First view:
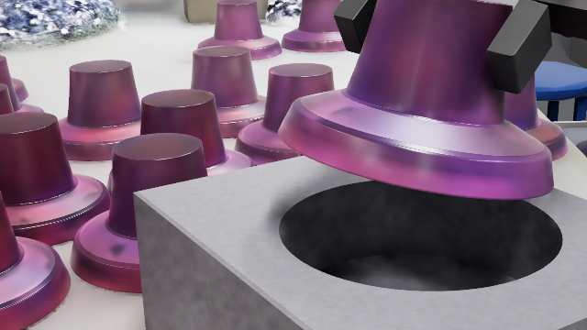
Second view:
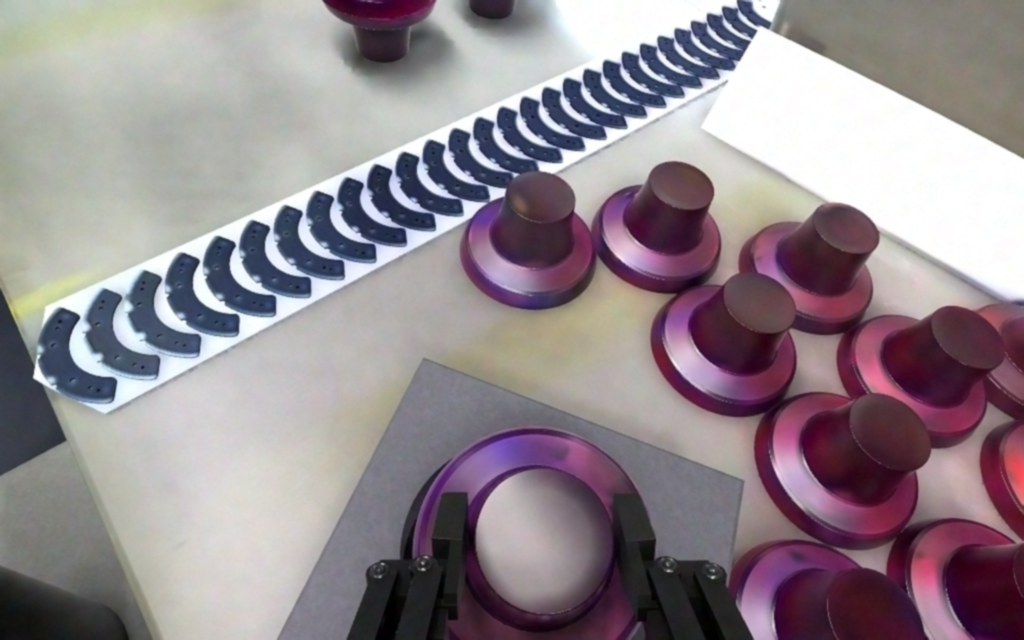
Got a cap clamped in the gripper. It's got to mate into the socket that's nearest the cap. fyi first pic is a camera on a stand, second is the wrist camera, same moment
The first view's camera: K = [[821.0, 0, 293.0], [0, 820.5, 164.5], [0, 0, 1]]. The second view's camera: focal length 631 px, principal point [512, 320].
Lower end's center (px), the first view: [413, 155]
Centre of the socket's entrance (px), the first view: [417, 226]
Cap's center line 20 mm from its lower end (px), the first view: [427, 87]
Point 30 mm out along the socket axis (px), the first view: [420, 126]
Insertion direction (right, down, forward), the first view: [0.02, 0.95, 0.32]
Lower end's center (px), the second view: [535, 547]
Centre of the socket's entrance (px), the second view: [515, 548]
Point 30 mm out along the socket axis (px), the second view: [526, 526]
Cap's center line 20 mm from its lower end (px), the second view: [538, 543]
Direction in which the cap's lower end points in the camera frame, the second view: [-0.02, 0.38, 0.92]
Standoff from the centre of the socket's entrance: 19.8 mm
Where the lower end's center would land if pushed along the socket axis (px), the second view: [526, 560]
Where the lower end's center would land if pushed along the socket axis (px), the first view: [411, 218]

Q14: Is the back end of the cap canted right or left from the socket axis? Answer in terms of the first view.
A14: Right

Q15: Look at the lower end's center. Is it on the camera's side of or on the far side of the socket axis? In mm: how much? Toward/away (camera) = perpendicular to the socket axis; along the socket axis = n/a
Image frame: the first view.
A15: 5.3 mm to the far side

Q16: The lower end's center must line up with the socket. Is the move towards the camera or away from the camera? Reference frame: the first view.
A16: Towards

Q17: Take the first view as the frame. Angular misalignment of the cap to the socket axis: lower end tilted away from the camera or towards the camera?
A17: Towards

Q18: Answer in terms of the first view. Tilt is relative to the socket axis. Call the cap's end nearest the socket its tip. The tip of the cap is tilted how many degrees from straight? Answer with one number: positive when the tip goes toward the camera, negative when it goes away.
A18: +6°
